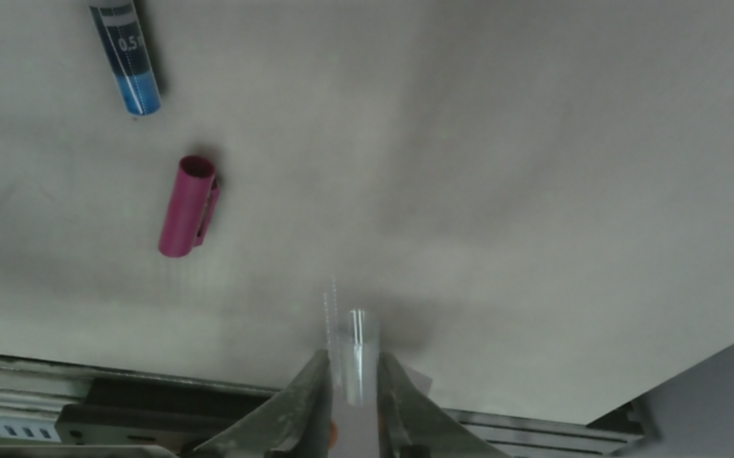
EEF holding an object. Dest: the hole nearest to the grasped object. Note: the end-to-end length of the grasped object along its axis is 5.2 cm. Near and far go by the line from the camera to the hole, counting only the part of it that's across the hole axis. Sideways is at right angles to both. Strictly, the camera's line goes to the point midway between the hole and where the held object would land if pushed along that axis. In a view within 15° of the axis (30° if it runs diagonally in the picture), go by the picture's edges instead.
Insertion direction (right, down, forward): [-0.26, 0.68, 0.68]
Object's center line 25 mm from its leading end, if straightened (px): [376, 351]
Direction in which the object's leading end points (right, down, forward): [0.00, 0.74, 0.68]
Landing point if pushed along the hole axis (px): [325, 441]
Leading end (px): [355, 387]

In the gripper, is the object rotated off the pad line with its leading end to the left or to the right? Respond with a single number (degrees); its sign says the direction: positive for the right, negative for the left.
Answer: -1
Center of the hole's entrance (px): [316, 431]
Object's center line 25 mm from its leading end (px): [353, 346]

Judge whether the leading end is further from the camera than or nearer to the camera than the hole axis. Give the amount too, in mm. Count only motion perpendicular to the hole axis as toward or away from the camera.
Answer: 1.7 mm nearer

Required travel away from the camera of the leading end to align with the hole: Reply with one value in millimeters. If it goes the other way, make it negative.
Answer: 1.7

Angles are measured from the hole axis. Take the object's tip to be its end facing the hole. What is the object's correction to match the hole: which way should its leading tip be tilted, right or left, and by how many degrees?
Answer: Left, 15 degrees

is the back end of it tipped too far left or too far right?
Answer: left
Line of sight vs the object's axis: 27°
